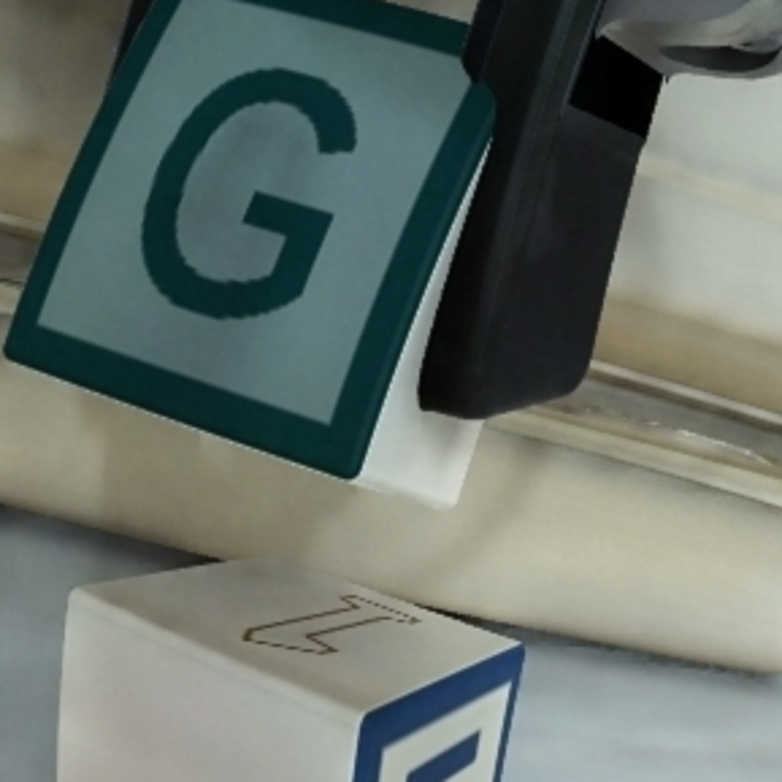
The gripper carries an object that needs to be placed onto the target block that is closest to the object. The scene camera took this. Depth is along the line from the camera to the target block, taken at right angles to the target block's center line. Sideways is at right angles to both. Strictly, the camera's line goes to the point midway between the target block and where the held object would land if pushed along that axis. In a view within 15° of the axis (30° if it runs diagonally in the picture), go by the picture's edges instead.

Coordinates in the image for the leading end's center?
[243, 443]
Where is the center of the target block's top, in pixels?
[308, 616]
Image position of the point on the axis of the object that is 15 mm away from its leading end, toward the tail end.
[312, 253]
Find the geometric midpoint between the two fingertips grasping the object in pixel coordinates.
[318, 358]
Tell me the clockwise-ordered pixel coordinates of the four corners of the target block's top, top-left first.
[60, 584], [271, 549], [532, 643], [368, 718]
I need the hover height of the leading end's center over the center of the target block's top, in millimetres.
13.1
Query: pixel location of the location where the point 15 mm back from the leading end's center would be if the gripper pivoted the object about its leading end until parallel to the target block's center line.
[294, 244]
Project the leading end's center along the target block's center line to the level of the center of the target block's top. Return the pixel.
[213, 613]
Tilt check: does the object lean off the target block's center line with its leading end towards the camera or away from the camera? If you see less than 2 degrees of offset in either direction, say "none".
towards
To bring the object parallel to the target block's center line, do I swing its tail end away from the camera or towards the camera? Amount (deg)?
7.9 degrees towards
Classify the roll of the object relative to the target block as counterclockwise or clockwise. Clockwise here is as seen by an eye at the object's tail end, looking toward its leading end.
counterclockwise
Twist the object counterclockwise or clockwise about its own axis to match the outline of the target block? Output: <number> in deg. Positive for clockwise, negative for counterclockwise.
11.7
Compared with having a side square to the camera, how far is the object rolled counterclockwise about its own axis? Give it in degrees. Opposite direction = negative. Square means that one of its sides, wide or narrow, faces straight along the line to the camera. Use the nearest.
-24.4
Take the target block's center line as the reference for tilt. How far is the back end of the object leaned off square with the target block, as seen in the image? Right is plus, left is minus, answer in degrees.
5.8°
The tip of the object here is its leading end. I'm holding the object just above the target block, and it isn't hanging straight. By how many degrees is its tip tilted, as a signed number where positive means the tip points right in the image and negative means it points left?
-5.8°
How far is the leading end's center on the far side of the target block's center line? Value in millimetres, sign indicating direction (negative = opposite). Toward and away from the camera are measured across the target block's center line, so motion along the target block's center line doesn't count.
-3.8
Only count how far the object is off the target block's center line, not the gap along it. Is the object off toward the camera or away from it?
toward
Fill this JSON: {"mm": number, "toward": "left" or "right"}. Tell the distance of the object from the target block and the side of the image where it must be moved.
{"mm": 8.0, "toward": "right"}
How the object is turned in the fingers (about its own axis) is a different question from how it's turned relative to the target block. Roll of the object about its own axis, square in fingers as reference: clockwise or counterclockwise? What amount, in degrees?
13.1 degrees counterclockwise
